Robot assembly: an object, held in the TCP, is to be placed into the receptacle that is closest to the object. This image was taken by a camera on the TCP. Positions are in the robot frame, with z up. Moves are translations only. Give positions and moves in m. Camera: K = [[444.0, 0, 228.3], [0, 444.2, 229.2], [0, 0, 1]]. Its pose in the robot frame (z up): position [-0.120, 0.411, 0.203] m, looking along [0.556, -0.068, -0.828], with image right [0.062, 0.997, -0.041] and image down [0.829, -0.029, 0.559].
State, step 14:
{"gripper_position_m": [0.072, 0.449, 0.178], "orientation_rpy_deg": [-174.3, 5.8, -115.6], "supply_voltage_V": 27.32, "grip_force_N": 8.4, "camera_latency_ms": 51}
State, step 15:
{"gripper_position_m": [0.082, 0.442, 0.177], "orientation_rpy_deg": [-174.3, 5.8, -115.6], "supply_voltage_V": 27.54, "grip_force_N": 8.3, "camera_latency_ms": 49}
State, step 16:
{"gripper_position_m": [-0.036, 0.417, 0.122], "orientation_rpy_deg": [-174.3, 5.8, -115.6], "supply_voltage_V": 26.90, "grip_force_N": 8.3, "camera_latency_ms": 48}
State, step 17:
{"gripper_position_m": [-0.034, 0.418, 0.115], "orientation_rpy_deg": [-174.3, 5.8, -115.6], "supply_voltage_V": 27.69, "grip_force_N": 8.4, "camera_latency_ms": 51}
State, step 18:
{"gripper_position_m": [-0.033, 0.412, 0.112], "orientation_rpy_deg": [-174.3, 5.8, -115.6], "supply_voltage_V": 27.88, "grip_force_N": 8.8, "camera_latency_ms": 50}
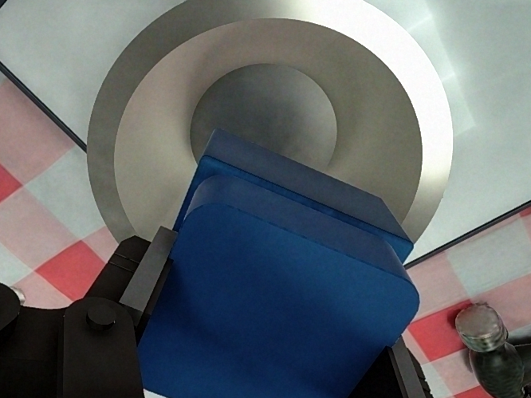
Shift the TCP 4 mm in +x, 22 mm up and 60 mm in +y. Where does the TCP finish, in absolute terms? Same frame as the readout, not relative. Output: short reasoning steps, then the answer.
Now at [-0.033, 0.412, 0.112]
Move by [0.004, 0.060, 0.022]
x: -0.033 + 0.004 = -0.029
y: 0.412 + 0.060 = 0.472
z: 0.112 + 0.022 = 0.134
=> [-0.029, 0.472, 0.134]
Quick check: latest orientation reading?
[-174.3, 5.8, -115.6]
